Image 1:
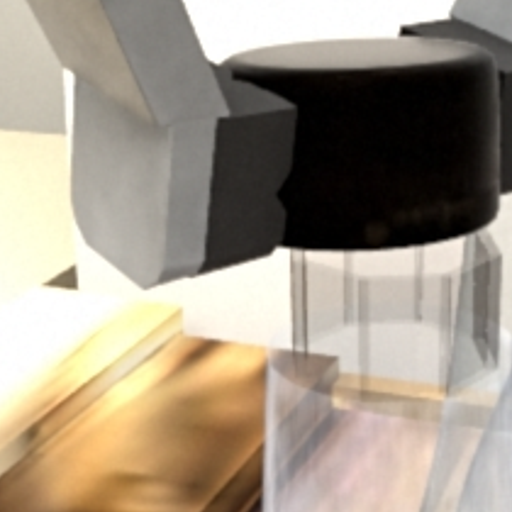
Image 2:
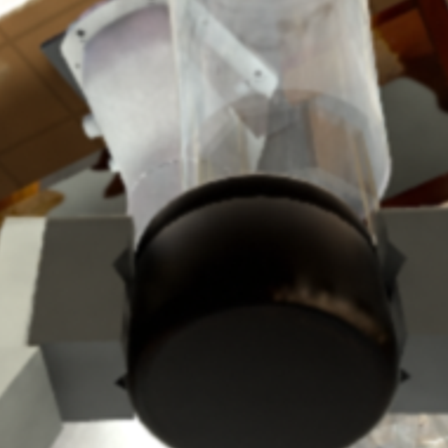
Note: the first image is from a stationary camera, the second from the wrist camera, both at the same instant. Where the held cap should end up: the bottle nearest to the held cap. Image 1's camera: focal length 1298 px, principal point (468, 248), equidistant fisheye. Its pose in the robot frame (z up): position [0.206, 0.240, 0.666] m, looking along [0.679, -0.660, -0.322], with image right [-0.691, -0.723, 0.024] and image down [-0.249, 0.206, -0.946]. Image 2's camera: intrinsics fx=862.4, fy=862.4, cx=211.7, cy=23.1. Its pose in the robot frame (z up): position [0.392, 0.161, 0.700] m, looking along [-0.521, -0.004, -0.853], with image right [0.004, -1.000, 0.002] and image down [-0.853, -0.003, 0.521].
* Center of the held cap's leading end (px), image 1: (361, 214)
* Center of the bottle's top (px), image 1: (393, 244)
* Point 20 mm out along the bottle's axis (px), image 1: (394, 68)
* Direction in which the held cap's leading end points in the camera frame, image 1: [0.01, 0.96, 0.28]
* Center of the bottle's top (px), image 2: (291, 239)
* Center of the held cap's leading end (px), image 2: (254, 269)
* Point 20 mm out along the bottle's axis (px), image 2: (306, 375)
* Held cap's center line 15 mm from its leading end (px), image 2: (261, 369)
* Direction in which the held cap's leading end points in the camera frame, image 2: [-0.01, -0.47, 0.88]
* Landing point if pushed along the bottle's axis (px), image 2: (253, 241)
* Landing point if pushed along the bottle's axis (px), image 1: (361, 254)
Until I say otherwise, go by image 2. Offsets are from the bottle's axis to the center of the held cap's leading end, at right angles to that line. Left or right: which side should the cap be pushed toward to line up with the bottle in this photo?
right
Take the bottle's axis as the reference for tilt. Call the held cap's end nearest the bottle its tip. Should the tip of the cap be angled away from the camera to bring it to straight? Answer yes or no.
no
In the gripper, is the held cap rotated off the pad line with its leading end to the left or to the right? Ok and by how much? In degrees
0 degrees
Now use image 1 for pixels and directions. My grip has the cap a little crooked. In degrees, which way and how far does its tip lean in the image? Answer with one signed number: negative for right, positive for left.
-2°
